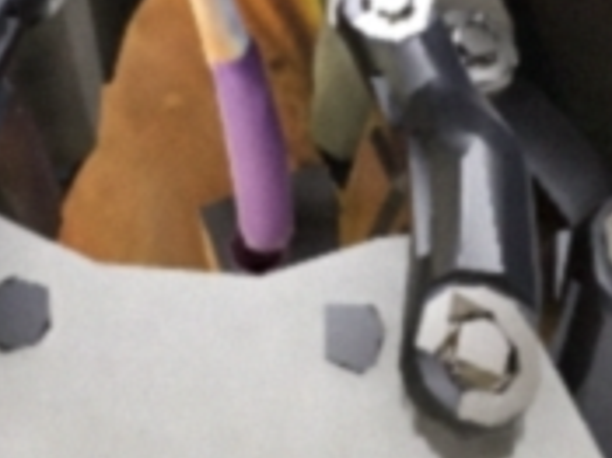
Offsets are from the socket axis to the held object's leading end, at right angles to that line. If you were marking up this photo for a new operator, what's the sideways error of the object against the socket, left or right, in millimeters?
Right, 2.6 mm
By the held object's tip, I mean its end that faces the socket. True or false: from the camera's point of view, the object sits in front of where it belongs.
False
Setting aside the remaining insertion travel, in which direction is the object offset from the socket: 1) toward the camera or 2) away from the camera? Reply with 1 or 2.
2
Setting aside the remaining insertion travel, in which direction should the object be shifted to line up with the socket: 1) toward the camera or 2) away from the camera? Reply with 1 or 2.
1
